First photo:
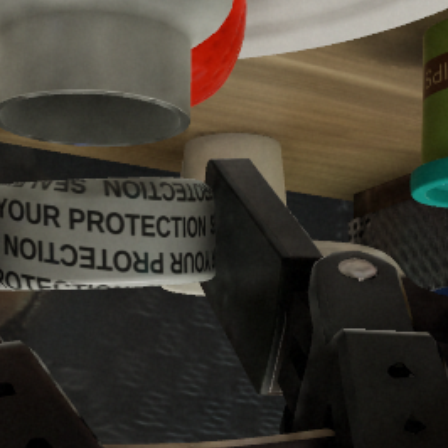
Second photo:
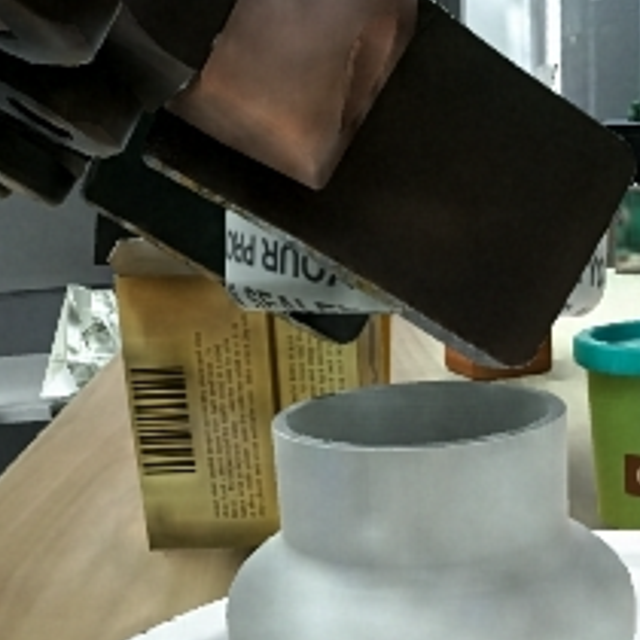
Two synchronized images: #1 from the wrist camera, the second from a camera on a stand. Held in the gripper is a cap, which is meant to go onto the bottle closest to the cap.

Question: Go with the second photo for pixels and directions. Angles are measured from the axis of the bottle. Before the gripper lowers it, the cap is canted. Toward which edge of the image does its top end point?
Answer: Right
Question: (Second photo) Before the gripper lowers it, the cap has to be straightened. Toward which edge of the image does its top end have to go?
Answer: Left
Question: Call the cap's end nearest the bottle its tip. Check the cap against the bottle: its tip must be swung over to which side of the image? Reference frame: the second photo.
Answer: Right
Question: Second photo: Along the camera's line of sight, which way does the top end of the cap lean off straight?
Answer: Away from the camera
